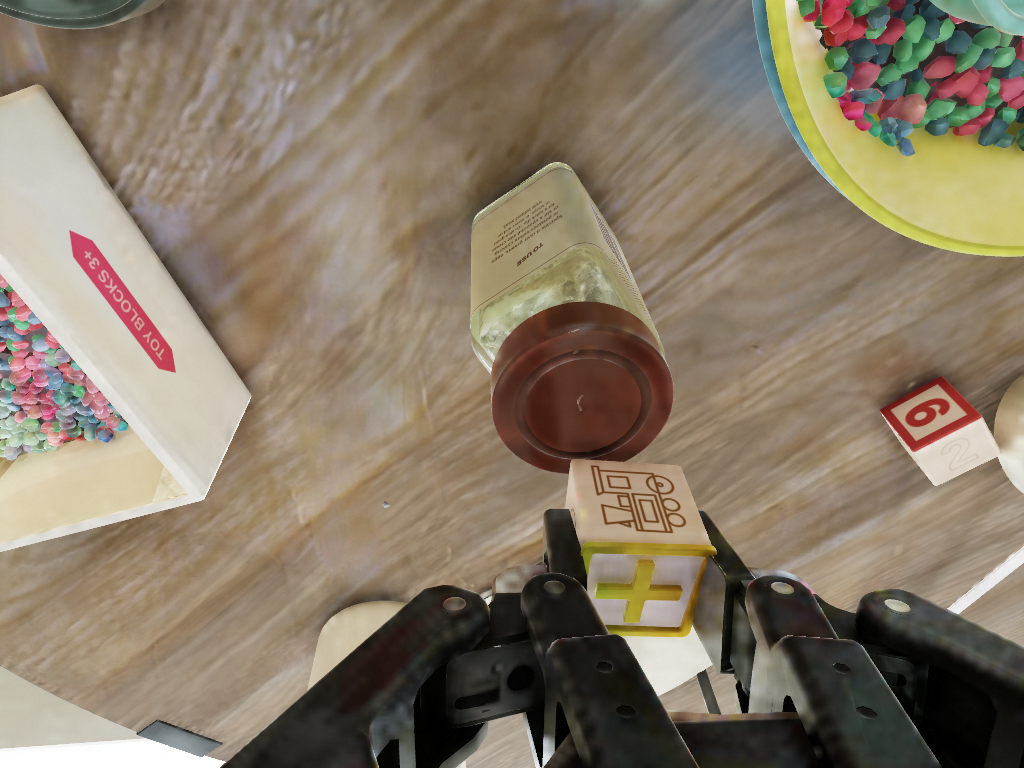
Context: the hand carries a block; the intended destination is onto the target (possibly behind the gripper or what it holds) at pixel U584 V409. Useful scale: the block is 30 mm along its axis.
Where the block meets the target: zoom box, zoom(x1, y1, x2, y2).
zoom(380, 268, 880, 768)
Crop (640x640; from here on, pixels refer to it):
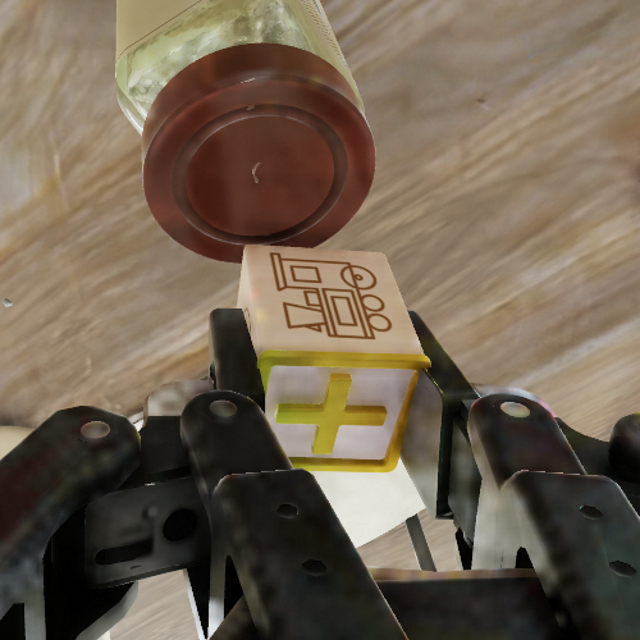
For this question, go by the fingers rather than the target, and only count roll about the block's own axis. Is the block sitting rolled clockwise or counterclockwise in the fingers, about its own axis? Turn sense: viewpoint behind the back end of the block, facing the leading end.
Clockwise
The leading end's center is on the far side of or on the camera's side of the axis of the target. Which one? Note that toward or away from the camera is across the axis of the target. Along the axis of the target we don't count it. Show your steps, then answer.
Leading end at [305, 302], target at [261, 181]
Gap along the axis ≈ 4.7 mm
Pushed straight on, it lands at [301, 286]
Its miss has a component of 110.6 px away from the camera
Scale that way ≈ 3.67 px/mm
Offset = 110.6 / 3.67 = 30.1 mm
Answer: Far side
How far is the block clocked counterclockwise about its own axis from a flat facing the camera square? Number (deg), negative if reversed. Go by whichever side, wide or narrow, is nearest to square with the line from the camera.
-17
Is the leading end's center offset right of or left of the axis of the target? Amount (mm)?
Right, 3.0 mm
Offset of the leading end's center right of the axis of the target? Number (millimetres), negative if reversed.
+3.0
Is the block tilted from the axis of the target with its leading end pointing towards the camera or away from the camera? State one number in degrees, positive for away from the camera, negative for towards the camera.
+6
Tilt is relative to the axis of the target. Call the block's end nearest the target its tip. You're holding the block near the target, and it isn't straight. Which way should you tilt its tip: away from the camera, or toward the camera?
toward
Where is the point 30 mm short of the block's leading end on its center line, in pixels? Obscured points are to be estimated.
[330, 418]
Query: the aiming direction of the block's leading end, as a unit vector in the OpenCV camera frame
[-0.01, -0.52, 0.86]
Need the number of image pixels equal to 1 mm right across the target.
5.3
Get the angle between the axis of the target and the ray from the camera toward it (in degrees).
39°
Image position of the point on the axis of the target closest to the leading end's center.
[264, 196]
